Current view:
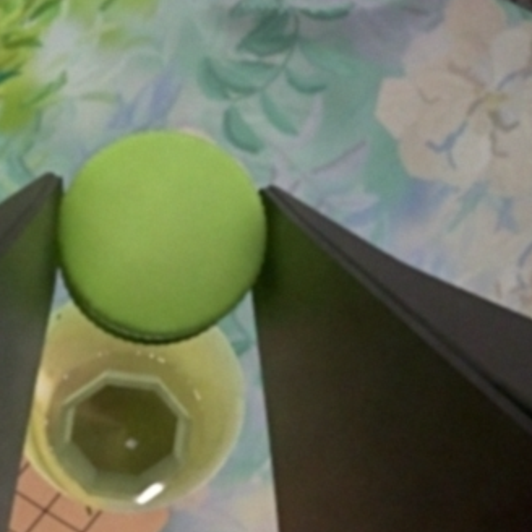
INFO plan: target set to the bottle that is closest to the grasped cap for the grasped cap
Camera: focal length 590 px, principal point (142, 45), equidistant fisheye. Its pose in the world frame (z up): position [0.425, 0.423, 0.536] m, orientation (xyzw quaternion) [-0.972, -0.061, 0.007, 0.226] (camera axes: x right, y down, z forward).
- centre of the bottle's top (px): (123, 441)
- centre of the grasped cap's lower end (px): (155, 248)
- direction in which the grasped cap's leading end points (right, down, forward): [-0.04, 0.45, 0.89]

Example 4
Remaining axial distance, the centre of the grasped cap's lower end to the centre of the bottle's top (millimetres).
Unclear when looking along the axis: roughly 8 to 21 mm. A look from the side would settle it.
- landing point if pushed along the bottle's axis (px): (152, 257)

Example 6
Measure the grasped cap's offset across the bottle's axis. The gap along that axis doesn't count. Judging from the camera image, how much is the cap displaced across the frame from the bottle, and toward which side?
5.4 mm toward the right

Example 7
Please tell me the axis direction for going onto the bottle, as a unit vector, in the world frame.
[0.00, 0.00, -1.00]

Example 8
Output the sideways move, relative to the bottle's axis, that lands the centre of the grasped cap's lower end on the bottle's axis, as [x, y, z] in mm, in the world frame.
[-0.9, -37.1, 0.0]

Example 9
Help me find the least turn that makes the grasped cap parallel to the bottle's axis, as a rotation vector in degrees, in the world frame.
[1, -1, 0]

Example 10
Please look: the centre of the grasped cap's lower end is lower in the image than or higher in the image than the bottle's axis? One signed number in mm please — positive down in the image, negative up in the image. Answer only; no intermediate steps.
-36.7

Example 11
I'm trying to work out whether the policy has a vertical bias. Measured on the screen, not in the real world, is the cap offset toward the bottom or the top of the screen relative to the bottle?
Top

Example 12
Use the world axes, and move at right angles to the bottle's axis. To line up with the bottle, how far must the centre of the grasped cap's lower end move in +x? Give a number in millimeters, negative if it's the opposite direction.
-0.9
